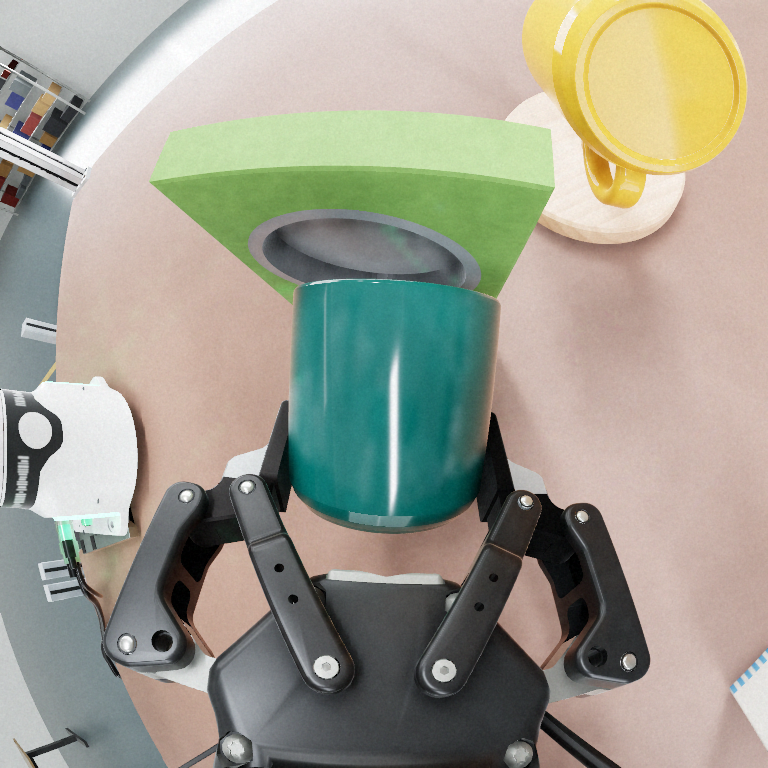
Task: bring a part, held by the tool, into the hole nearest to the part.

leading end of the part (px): (397, 296)
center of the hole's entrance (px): (363, 268)
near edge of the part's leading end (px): (409, 280)
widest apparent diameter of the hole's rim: 206 px
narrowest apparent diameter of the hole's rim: 76 px
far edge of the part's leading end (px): (390, 306)
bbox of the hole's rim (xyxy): [262, 218, 465, 300]
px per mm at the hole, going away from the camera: 0.9
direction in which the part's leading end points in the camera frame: [0.07, -0.99, -0.10]
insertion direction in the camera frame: [0.14, -0.99, 0.08]
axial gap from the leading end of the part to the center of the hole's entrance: 11.3 mm
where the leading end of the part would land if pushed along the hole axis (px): (401, 267)
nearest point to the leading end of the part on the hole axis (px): (358, 296)
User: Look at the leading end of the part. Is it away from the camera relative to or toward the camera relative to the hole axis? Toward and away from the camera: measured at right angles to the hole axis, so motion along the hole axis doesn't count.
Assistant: toward
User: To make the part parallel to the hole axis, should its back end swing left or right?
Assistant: left
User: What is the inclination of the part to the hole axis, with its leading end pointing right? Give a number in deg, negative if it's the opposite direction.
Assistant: -5
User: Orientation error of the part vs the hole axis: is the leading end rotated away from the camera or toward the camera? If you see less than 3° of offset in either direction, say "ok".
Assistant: toward
